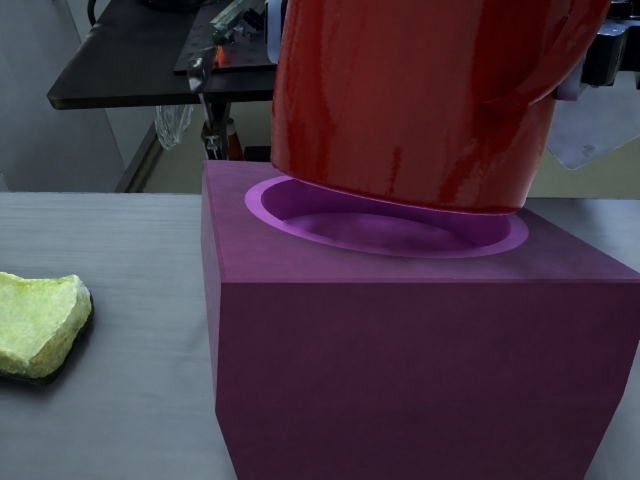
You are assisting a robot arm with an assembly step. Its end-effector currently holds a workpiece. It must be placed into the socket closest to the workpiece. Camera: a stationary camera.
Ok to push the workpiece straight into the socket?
Not yet. Swing the workpiece's tail end 3.3° left and 7.1° toward the camera, pivoting on its leading end. Shift the workpiece 1.7 mm left and 10.9 mm away from the camera. Then slide it straight in.
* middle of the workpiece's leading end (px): (391, 188)
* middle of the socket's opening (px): (383, 206)
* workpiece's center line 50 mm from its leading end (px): (423, 21)
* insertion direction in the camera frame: [-0.09, 0.94, 0.33]
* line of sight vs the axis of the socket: 74.6°
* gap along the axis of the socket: 9.1 mm
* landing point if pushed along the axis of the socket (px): (387, 216)
